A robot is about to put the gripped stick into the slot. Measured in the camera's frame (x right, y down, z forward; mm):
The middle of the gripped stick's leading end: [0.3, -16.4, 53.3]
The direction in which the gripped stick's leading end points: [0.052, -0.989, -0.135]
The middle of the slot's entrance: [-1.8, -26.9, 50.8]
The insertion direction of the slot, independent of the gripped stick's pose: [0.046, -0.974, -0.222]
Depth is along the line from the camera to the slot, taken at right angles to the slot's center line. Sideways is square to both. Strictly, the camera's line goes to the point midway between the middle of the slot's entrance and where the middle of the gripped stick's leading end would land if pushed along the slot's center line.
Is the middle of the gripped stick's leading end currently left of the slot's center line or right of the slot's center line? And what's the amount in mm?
Right, 3 mm
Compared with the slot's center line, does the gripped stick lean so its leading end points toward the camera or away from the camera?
Away
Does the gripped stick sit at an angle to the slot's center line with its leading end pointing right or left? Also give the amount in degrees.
0°
